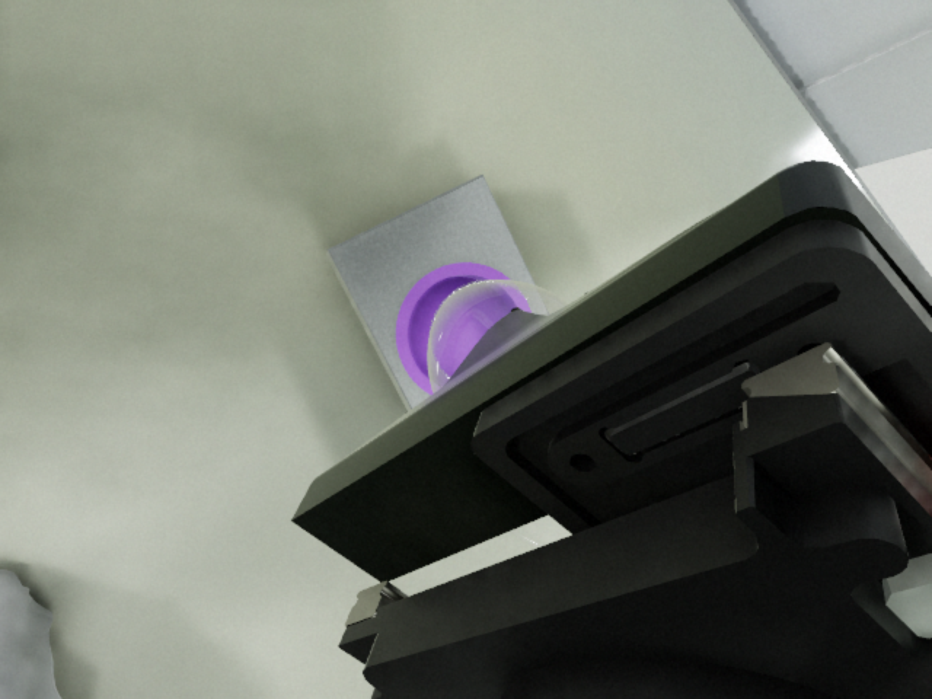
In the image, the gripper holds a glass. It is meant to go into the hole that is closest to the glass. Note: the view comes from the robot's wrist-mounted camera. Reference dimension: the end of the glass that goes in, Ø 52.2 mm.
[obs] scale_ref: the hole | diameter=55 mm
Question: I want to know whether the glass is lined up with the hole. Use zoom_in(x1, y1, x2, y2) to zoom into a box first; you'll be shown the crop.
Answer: zoom_in(380, 220, 580, 420)
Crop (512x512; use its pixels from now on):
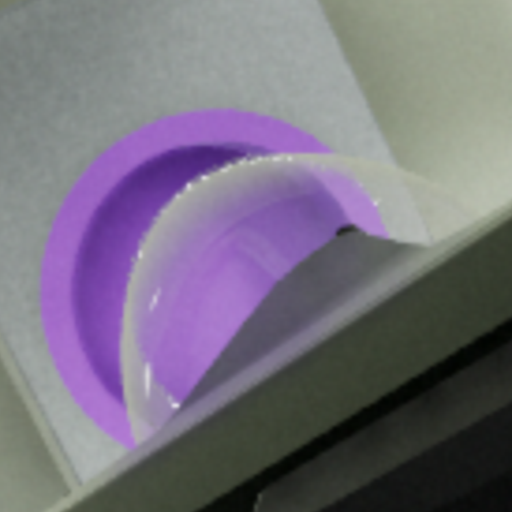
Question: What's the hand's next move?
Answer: Tilt the glass's tail end 12° toward the top of the picture, pivoting on its leading end. Then guide it straight in.
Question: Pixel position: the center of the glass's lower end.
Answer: (271, 298)
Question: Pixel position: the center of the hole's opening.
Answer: (221, 292)
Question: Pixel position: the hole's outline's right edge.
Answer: (366, 291)
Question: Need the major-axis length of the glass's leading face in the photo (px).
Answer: 295 px
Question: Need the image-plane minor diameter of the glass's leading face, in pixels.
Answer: 278 px
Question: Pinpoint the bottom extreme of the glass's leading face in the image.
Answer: (265, 438)
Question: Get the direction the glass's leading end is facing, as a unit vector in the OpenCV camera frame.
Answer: [-0.18, -0.25, 0.95]
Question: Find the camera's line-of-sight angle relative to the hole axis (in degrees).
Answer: 12°
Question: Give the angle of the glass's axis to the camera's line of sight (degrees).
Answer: 18°
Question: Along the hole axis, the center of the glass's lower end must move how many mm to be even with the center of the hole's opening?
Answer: Can't tell exactly from nearly end-on: probably 14 to 47 mm. A look from the side would help.
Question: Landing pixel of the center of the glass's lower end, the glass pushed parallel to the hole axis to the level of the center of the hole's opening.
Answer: (221, 291)
